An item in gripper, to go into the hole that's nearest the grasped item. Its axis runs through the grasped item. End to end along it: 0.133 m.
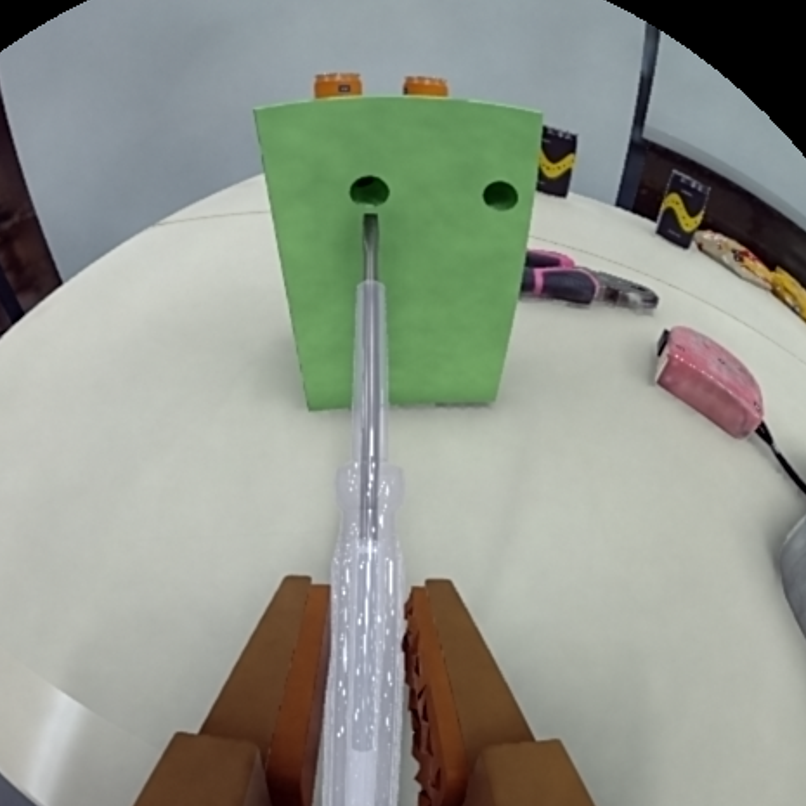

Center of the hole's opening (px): (369, 192)
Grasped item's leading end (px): (370, 213)
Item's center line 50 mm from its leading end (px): (370, 412)
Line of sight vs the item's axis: 41 deg
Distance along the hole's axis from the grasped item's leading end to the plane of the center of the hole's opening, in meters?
Hard to tell when looking along the axis: about 0.000 to 0.008 m. A look from the side would settle it.
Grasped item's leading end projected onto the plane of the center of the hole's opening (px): (369, 212)
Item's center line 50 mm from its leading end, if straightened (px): (406, 308)
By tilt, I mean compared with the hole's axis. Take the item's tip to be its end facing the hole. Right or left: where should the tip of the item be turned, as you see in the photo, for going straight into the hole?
left
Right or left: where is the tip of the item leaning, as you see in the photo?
right
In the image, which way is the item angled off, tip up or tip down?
Tip up
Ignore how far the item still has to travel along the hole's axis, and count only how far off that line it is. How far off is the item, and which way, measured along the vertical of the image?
5 mm toward the bottom
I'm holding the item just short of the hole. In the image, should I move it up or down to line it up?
up
